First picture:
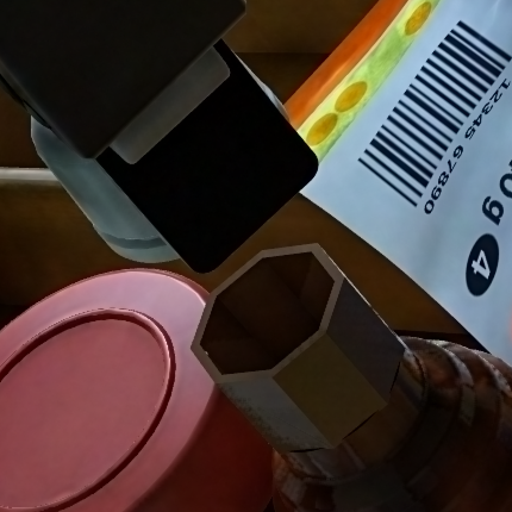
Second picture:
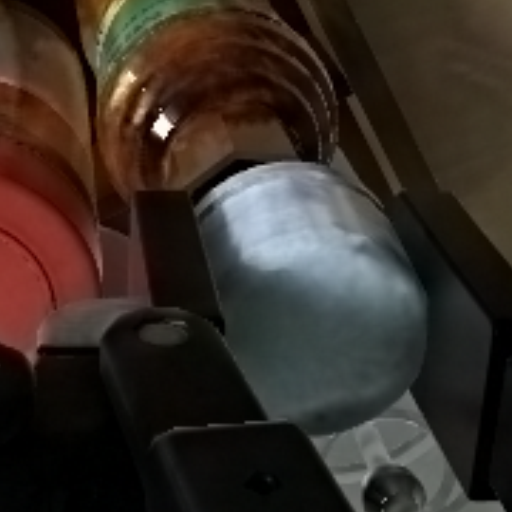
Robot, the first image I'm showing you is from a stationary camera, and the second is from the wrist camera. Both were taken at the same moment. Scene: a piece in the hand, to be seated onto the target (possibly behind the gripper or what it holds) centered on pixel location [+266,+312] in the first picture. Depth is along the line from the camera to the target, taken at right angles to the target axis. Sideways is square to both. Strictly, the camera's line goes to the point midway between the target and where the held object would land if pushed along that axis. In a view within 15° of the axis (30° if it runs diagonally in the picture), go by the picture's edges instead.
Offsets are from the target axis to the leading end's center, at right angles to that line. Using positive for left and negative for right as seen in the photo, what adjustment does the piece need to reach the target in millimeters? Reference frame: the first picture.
+4.9 mm
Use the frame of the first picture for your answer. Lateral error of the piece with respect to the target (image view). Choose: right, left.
Right
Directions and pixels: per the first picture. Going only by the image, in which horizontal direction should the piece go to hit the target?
Leftward
